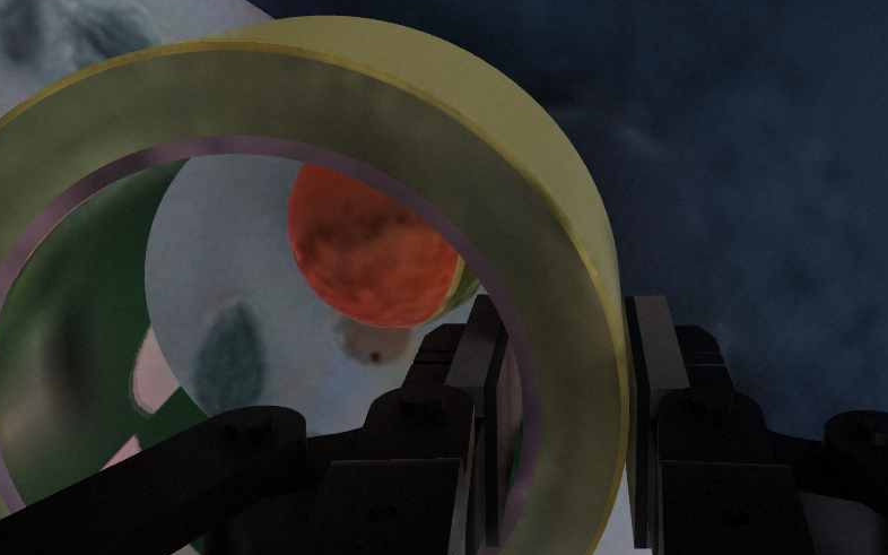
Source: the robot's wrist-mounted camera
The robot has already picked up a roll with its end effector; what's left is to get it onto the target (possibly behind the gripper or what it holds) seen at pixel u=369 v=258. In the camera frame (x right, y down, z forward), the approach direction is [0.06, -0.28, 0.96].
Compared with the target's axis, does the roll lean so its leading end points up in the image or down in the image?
down
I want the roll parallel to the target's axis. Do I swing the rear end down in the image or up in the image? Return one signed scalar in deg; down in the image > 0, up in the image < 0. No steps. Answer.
4
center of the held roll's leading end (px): (343, 294)
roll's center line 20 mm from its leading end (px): (312, 336)
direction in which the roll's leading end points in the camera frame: [0.01, -0.22, 0.98]
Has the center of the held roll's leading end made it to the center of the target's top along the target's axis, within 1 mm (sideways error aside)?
no
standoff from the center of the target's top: 18 mm
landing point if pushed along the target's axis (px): (369, 258)
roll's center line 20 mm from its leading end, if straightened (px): (306, 343)
